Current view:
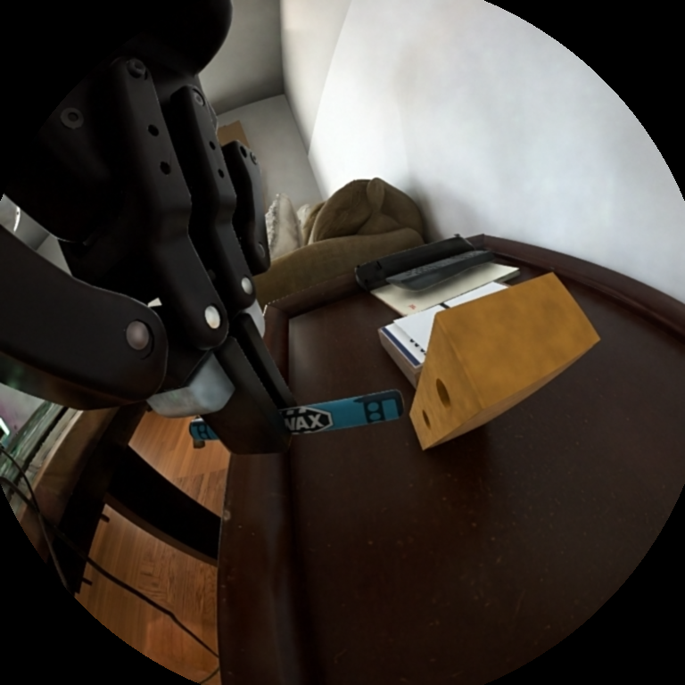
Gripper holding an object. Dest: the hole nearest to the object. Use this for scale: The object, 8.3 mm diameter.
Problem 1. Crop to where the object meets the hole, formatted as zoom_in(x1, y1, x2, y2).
zoom_in(340, 310, 540, 510)
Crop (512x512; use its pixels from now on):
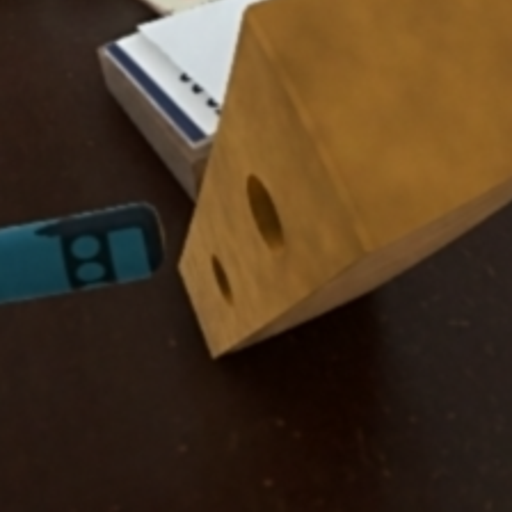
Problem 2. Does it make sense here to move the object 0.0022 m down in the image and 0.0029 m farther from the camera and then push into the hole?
No. Swing the object's tail end 9 degrees down in the image and 6 degrees closer to the camera, pivoting on its leading end. Then make that move, and slide it straight in.
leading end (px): (164, 234)
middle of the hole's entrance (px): (264, 215)
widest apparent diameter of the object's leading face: 69 px
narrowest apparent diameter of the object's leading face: 1 px
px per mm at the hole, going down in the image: 8.5
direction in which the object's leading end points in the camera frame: [0.96, -0.22, -0.17]
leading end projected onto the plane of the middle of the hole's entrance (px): (264, 194)
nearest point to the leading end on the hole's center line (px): (167, 253)
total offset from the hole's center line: 0.0036 m
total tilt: 11 degrees
